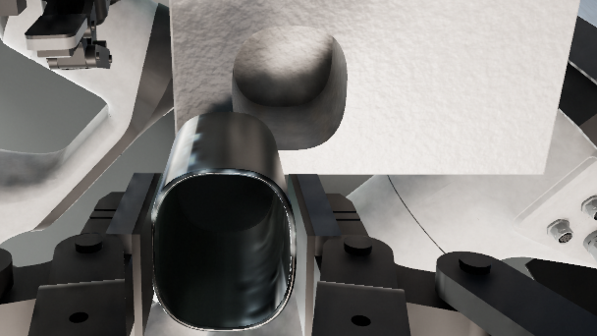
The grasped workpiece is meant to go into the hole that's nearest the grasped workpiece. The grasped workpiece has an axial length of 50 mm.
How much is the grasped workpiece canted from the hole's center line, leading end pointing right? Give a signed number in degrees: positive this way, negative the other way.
-1

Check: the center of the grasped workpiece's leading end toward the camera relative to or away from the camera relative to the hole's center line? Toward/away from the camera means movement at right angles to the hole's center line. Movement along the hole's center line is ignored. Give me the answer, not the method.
Away

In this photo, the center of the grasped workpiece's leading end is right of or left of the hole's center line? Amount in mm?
Left, 20 mm

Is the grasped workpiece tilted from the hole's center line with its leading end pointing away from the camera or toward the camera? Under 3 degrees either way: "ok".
Away

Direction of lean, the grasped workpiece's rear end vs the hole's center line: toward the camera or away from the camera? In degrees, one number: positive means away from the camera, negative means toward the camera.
-11
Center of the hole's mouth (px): x=289, y=90
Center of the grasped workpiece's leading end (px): x=225, y=172
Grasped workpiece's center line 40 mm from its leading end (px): x=223, y=233
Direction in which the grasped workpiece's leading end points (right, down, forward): [0.02, -0.19, 0.98]
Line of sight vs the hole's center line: 25 degrees
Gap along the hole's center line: 6 mm
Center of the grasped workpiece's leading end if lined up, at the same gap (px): x=291, y=99
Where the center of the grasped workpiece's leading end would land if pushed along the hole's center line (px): x=225, y=162
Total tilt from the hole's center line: 11 degrees
